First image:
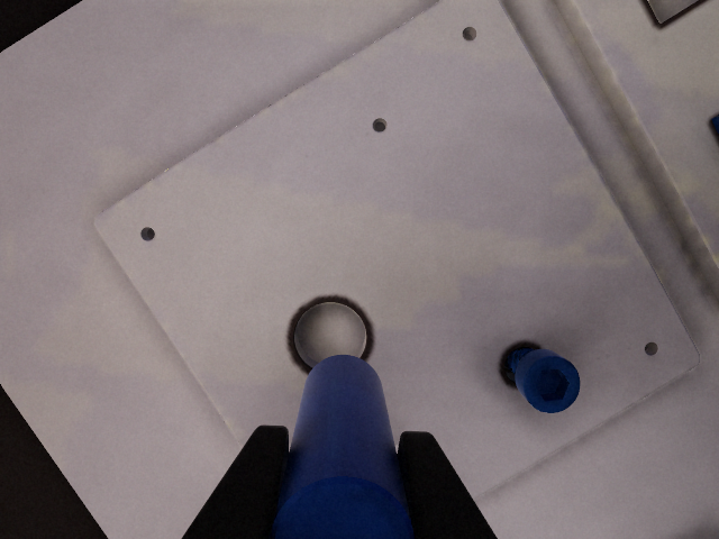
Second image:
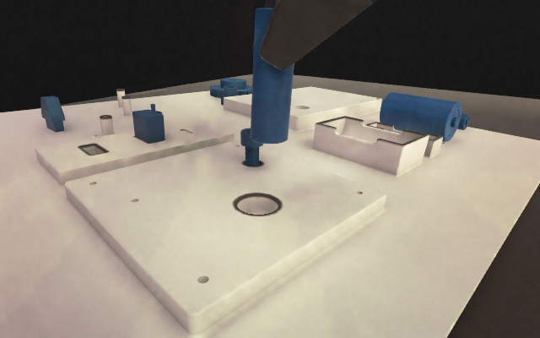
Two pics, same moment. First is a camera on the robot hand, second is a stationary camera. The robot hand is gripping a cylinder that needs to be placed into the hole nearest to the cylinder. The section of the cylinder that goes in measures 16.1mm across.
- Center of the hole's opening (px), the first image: x=330, y=338
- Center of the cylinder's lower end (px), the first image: x=343, y=393
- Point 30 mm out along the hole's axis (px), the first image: x=326, y=372
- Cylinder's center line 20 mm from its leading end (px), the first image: x=343, y=435
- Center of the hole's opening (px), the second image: x=257, y=203
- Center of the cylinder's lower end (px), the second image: x=269, y=139
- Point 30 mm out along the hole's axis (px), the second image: x=259, y=138
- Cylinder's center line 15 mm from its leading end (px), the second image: x=271, y=103
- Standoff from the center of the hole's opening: 28.2 mm
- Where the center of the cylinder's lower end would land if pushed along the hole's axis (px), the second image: x=266, y=199
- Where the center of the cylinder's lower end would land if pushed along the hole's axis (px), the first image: x=343, y=357
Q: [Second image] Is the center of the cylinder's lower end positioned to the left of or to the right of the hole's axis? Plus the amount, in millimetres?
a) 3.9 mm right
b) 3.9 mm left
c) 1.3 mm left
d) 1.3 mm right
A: a
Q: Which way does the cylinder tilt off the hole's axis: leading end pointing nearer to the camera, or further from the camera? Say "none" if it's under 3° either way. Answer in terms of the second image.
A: none
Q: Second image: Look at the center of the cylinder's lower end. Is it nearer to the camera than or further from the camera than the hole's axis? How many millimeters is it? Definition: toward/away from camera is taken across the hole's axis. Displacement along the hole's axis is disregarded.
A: 4.3 mm further
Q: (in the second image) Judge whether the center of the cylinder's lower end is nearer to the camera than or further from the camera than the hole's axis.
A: Further
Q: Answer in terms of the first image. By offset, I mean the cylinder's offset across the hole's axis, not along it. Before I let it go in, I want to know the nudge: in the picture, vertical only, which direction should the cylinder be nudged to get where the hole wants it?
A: Up
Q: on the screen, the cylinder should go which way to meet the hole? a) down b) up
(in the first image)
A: b
